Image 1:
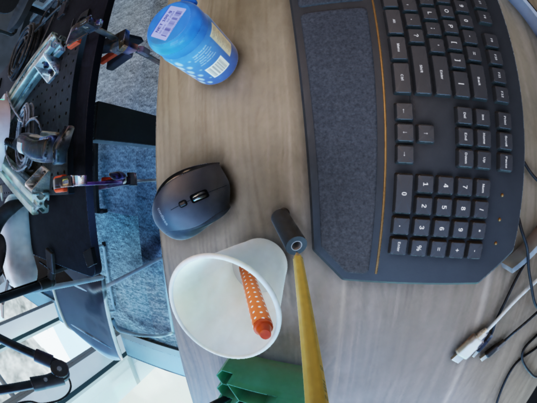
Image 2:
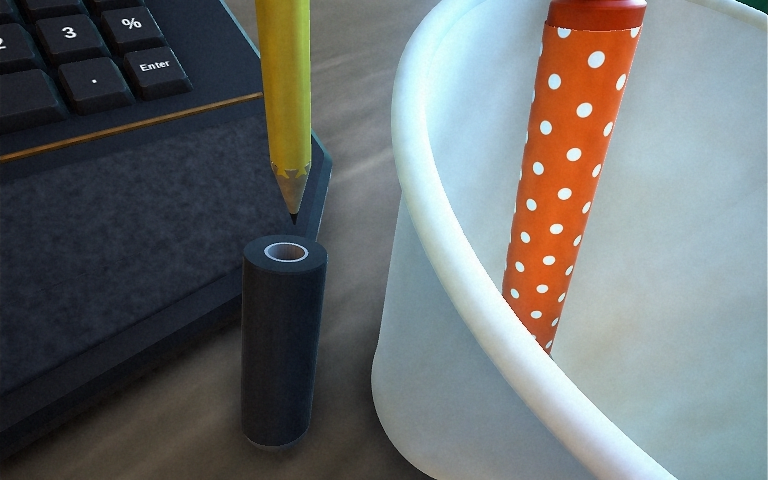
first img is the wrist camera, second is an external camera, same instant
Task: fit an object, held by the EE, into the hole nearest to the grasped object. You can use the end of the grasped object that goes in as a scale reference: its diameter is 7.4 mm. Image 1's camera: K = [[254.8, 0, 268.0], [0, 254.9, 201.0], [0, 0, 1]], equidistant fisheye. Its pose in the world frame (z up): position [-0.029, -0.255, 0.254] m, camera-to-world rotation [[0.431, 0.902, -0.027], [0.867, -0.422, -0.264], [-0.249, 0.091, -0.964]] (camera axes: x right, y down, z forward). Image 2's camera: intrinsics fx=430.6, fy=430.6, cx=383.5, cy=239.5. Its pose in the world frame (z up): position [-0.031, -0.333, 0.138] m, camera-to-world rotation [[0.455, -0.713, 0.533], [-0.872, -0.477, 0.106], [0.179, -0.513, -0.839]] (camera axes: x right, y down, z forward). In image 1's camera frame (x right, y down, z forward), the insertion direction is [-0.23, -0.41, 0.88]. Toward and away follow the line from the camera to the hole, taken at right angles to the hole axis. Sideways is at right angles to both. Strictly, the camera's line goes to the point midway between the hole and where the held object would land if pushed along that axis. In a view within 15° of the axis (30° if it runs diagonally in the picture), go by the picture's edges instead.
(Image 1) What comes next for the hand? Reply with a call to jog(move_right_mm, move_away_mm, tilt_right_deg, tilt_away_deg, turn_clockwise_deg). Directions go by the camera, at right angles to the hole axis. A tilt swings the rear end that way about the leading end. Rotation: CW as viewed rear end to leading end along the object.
jog(2.2, 1.2, 7, 22, 0)
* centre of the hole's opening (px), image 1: (296, 245)
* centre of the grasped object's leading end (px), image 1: (296, 251)
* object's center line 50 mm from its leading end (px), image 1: (300, 279)
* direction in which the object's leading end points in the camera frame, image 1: [0.05, -0.16, 0.99]
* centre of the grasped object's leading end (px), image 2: (294, 224)
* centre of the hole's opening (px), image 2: (286, 251)
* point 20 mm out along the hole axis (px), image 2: (292, 166)
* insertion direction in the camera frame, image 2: [-0.15, 0.90, 0.41]
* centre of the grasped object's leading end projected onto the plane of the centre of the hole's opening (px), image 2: (292, 256)
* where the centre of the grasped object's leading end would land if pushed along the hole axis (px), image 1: (293, 246)
